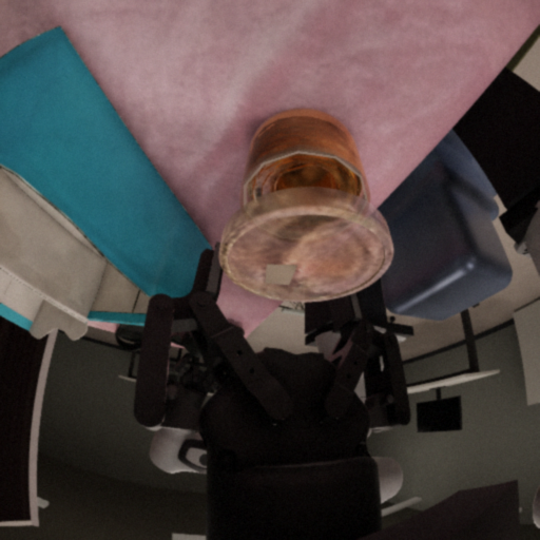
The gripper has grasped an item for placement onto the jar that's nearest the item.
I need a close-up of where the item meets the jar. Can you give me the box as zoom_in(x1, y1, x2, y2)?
zoom_in(130, 60, 420, 350)
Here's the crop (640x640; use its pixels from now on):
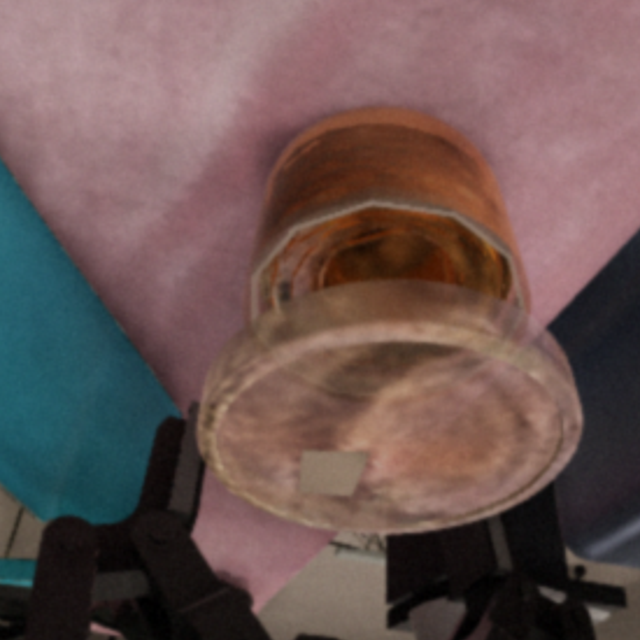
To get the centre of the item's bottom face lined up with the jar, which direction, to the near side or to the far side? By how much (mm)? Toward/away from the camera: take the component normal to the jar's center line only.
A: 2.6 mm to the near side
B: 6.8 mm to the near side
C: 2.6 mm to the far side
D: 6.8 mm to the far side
D
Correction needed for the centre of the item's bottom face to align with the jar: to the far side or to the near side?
Far side
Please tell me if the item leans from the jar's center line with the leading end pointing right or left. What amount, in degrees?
Left, 1°
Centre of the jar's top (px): (387, 316)
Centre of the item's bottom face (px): (389, 419)
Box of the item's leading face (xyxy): [202, 279, 573, 501]
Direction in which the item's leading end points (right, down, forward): [0.04, -0.86, 0.50]
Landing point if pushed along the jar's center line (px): (385, 299)
